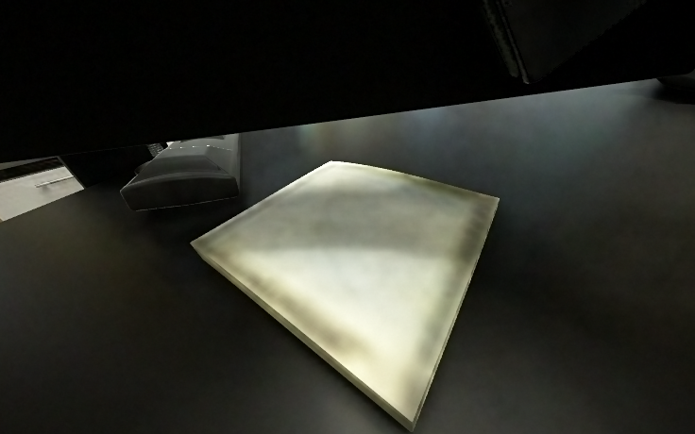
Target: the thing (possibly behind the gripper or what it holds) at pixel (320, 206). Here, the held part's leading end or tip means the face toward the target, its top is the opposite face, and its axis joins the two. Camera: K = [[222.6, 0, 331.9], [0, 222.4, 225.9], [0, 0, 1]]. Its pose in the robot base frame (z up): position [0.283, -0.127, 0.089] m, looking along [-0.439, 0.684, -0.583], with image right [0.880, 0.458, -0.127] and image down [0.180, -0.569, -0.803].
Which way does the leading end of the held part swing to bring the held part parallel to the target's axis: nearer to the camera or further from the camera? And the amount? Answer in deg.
Nearer, 1 degree
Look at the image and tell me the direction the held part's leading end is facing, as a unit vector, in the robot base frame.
[-0.01, 0.02, -1.00]
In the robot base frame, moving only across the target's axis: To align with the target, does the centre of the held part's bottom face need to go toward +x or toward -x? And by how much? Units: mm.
+x, 0.4 mm
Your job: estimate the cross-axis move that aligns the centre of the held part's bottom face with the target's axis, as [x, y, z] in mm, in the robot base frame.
[0.4, 0.2, 0.0]
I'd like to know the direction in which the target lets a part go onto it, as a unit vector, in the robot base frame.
[0.00, 0.00, -1.00]
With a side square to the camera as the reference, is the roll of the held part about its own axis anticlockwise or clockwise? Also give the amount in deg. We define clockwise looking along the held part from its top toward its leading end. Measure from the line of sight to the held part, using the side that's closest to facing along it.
Clockwise, 11 degrees
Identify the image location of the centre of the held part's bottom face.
(300, 103)
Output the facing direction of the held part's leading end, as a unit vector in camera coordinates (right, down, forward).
[0.13, 0.79, 0.60]
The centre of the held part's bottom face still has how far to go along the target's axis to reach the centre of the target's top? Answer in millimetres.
33.1 mm
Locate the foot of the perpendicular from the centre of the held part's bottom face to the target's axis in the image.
(301, 103)
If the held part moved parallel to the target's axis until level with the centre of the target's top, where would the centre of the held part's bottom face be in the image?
(319, 206)
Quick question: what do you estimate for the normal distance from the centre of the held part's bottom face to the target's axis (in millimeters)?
0.5 mm
